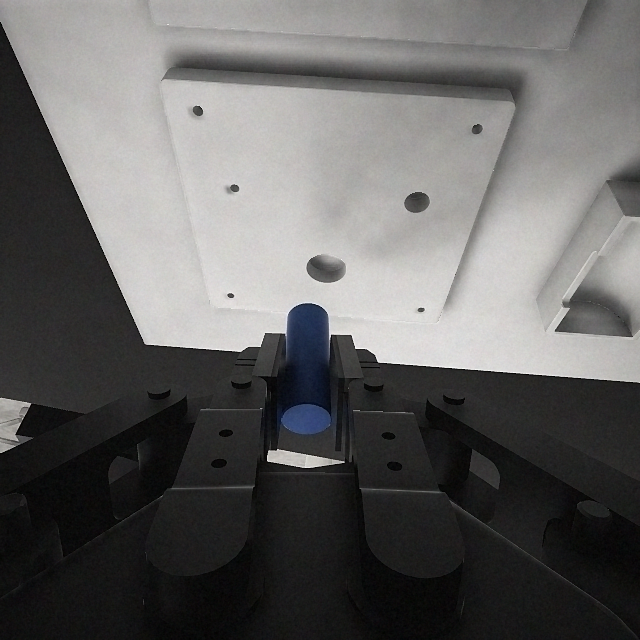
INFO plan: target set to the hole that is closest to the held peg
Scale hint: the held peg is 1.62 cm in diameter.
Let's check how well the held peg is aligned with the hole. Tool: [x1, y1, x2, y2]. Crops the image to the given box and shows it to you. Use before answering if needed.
[190, 210, 490, 510]
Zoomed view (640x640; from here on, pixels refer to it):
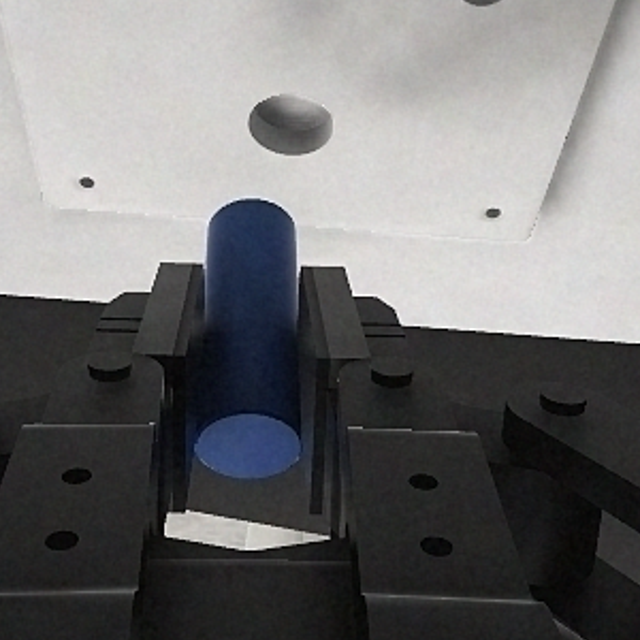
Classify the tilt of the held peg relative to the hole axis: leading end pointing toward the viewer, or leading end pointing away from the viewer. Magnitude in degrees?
11° away
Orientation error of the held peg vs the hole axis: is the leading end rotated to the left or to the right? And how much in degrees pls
4° left
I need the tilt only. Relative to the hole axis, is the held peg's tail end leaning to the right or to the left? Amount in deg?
4° right
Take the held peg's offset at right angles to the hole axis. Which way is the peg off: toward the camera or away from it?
Toward the camera, 1 mm.
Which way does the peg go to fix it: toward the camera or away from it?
Away from the camera, 1 mm.
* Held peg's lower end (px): (251, 231)
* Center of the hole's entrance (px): (290, 126)
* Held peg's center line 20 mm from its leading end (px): (250, 308)
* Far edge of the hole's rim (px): (287, 155)
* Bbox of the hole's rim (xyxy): [249, 94, 333, 155]
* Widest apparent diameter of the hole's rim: 85 px
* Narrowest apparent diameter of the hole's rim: 60 px
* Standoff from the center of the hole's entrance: 29 mm
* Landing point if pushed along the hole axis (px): (264, 118)
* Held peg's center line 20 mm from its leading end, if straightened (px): (241, 322)
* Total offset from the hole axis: 6 mm
